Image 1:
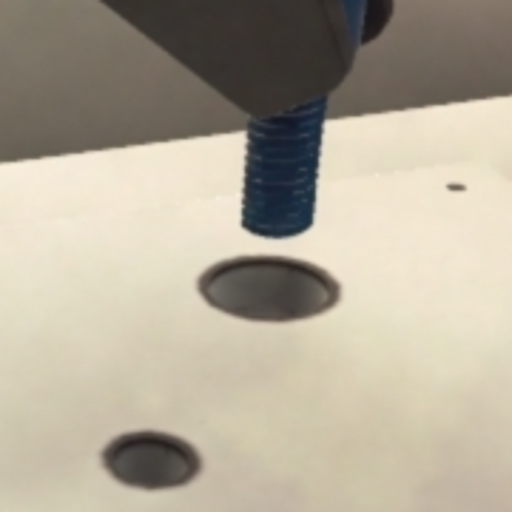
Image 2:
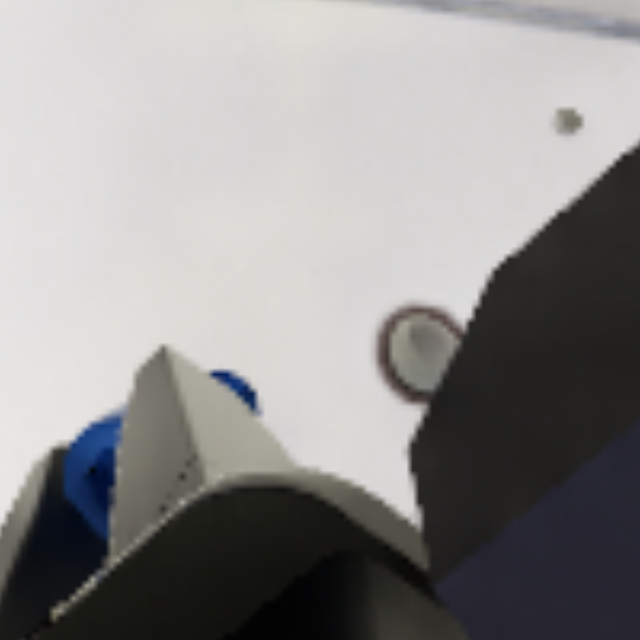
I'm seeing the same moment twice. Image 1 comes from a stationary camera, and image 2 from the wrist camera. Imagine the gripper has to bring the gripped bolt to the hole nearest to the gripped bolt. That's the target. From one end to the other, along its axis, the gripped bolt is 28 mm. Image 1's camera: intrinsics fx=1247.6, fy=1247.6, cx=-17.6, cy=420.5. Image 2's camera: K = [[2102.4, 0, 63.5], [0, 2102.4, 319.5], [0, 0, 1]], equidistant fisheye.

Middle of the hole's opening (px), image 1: (150, 459)
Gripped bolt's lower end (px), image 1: (276, 224)
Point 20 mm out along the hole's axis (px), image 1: (155, 320)
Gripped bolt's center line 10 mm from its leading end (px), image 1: (285, 141)
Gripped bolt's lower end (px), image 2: (225, 404)
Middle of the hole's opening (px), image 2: (424, 355)
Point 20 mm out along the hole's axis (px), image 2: (377, 403)
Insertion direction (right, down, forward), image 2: [0.41, -0.24, 0.88]
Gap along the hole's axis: 30.1 mm
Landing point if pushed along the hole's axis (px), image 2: (310, 334)
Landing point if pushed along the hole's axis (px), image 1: (257, 441)

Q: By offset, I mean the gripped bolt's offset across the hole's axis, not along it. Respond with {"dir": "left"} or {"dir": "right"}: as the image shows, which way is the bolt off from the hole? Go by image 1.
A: {"dir": "right"}

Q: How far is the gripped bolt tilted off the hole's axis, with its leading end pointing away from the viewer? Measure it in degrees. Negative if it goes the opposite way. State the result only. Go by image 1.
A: 1

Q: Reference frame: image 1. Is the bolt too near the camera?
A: No

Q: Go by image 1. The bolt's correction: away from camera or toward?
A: Toward the camera.

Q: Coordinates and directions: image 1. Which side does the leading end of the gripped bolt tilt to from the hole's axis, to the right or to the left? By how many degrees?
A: Left, 1°
